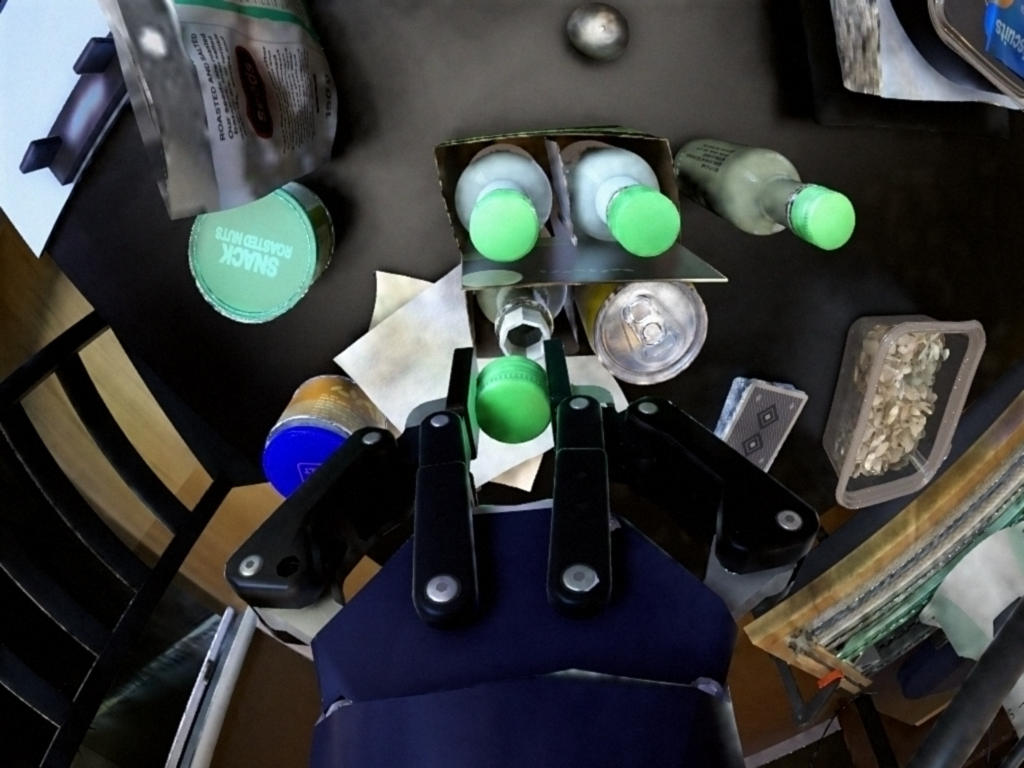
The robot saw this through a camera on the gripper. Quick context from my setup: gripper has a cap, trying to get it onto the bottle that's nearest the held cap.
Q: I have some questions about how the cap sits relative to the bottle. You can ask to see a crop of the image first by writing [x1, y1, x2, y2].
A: [450, 300, 610, 460]
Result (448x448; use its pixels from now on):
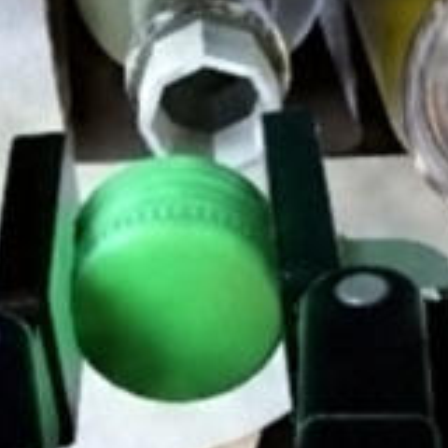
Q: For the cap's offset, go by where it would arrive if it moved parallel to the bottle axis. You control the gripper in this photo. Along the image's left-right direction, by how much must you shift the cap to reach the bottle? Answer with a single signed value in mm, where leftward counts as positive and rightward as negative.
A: -5 mm
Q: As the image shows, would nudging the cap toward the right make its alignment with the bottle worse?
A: No
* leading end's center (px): (176, 242)
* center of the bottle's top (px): (210, 120)
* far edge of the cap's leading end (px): (181, 329)
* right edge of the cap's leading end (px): (280, 237)
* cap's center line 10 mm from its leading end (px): (177, 286)
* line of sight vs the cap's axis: 30°
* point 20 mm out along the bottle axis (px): (215, 184)
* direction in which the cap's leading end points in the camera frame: [-0.01, -0.50, 0.87]
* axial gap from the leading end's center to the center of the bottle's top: 35 mm
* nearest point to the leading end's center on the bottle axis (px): (219, 241)
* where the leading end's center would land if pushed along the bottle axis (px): (173, 121)
